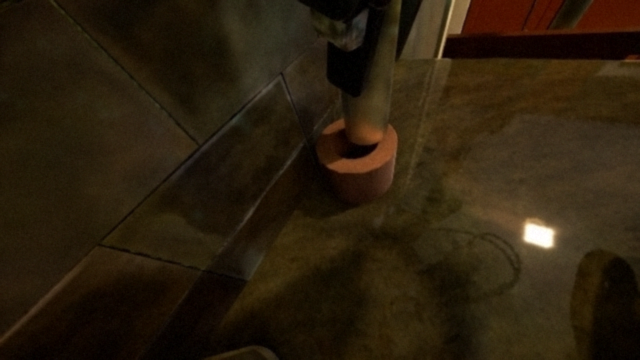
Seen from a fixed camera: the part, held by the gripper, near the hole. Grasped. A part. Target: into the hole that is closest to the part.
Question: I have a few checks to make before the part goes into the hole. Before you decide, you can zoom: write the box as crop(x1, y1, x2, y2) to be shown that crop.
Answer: crop(300, 60, 420, 180)
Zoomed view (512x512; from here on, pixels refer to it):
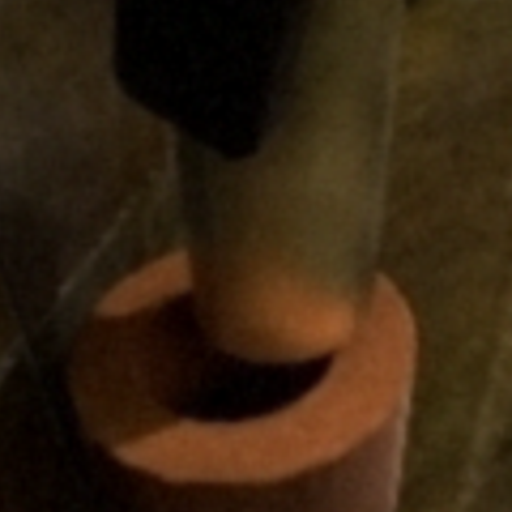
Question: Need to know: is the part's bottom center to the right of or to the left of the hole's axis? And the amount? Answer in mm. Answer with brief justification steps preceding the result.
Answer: Bottom at (281, 303), hole at (231, 346)
Gap along the axis ≈ 1.4 mm
Pushed straight in, it lands at (282, 310)
Its miss has a component of 53.1 px to the right
Scale that way ≈ 6.04 px/mm
Offset = 53.1 / 6.04 = 8.8 mm
Answer: 8.8 mm right
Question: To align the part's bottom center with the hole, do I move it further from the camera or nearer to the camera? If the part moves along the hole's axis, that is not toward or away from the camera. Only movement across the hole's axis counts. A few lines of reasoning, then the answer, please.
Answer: Bottom at (281, 303), hole at (231, 346)
Gap along the axis ≈ 1.4 mm
Pushed straight in, it lands at (282, 310)
Its miss has a component of 29.1 px further from the camera
Scale that way ≈ 4.13 px/mm
Offset = 29.1 / 4.13 = 7.0 mm
Answer: Nearer
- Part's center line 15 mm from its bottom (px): (281, 230)
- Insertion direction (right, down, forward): [0.23, 0.56, 0.80]
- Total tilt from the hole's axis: 2 degrees
